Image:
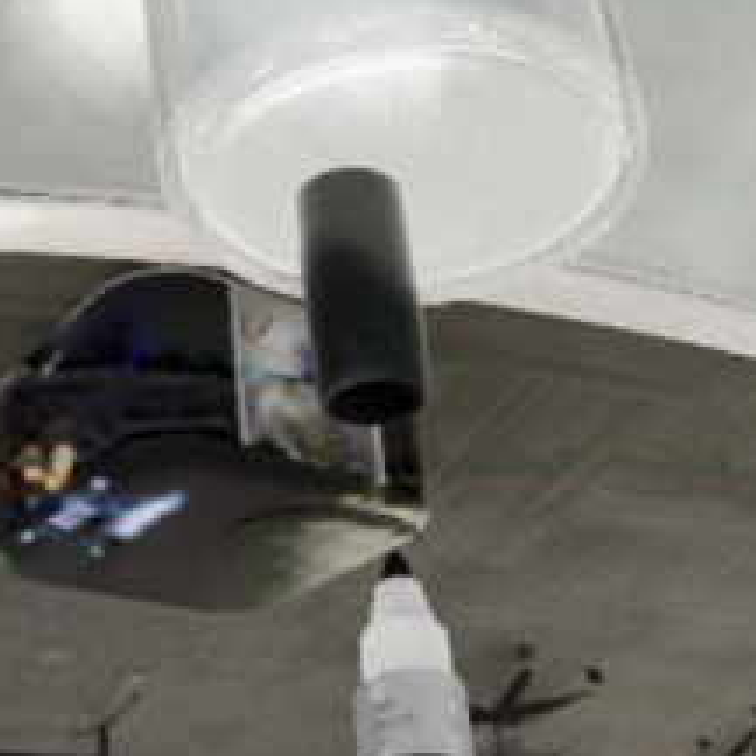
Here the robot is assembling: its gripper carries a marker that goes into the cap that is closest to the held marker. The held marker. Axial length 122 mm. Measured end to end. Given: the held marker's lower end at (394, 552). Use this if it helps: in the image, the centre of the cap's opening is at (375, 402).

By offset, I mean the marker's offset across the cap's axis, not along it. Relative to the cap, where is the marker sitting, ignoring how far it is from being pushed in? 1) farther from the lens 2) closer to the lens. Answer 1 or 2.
1
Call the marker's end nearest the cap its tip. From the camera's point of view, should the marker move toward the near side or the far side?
Toward the near side.
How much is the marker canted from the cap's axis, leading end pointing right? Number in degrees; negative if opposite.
-1
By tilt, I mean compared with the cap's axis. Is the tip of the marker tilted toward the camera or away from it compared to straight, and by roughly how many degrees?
Away from the camera, 13°
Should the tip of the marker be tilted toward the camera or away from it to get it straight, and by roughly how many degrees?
Toward the camera, 13°
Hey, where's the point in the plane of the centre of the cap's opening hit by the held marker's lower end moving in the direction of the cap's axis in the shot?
(380, 432)
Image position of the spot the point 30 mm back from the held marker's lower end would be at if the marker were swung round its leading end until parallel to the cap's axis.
(412, 749)
